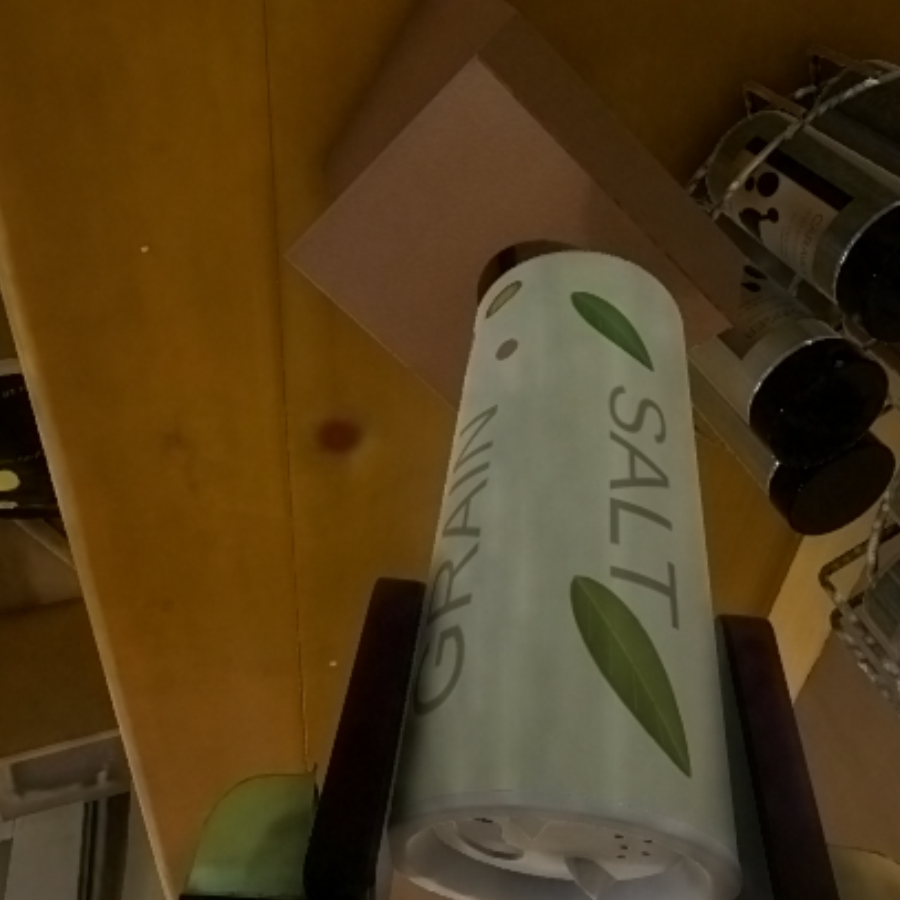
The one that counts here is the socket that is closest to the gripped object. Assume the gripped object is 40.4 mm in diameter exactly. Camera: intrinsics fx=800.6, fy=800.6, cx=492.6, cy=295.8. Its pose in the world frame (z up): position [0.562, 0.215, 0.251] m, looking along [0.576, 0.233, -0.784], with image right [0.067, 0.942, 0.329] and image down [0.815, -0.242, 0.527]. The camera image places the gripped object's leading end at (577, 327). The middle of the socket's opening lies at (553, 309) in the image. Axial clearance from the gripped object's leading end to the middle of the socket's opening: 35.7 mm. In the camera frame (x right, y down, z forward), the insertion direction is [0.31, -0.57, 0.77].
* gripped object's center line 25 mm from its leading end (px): (574, 423)
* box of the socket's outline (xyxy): [476, 240, 634, 372]
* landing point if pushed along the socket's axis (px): (612, 236)

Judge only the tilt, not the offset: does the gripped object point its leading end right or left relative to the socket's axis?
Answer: left

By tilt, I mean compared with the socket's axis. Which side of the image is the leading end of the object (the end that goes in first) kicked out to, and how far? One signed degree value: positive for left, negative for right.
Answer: 12°

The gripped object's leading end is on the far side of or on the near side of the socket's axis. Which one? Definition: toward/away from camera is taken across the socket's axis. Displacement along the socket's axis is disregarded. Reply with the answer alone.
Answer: near side

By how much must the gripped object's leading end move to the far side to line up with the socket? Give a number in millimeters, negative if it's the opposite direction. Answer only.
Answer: 27

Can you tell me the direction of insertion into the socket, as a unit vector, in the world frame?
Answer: [0.00, 0.60, -0.80]

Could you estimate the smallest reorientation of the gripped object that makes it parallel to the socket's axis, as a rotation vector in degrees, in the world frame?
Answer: [11, -4, -3]

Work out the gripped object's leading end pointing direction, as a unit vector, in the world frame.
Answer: [-0.08, 0.43, -0.90]
